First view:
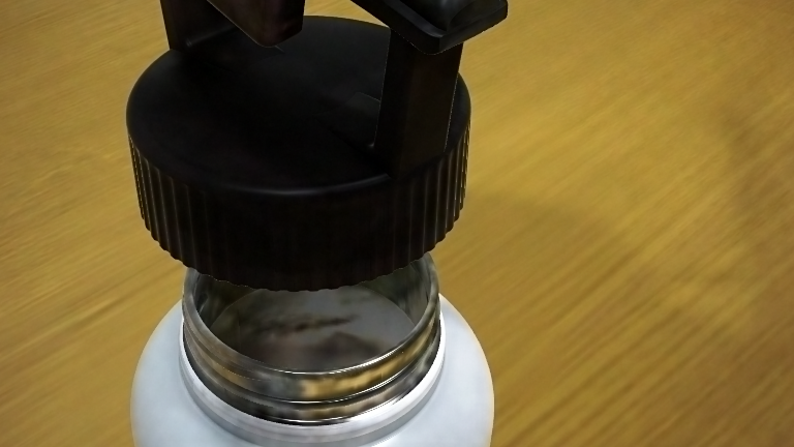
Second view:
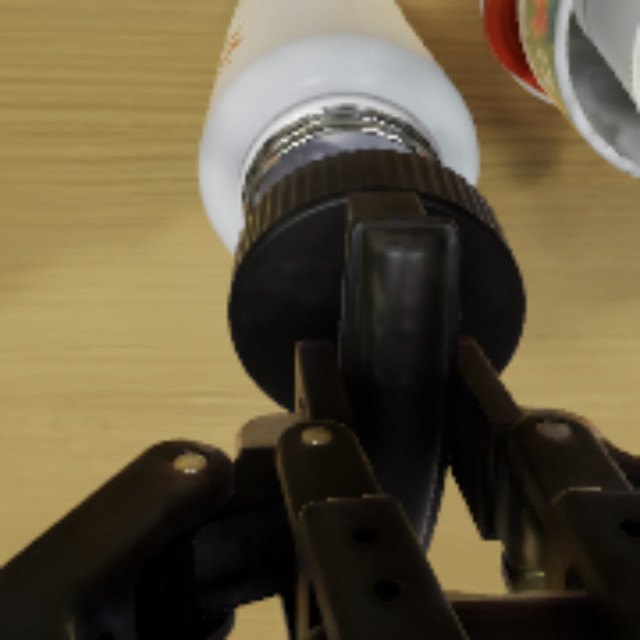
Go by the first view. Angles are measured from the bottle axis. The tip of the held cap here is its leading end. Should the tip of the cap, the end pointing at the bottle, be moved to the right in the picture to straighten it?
No
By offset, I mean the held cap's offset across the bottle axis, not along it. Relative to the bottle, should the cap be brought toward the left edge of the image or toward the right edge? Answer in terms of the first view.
It should be brought toward the right edge.
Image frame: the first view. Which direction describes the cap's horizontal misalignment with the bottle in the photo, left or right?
Left
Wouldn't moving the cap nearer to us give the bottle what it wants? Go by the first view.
No
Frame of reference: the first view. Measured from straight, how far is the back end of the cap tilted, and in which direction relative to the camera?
3°, away from the camera
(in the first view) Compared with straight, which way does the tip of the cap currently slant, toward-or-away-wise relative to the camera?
Toward the camera
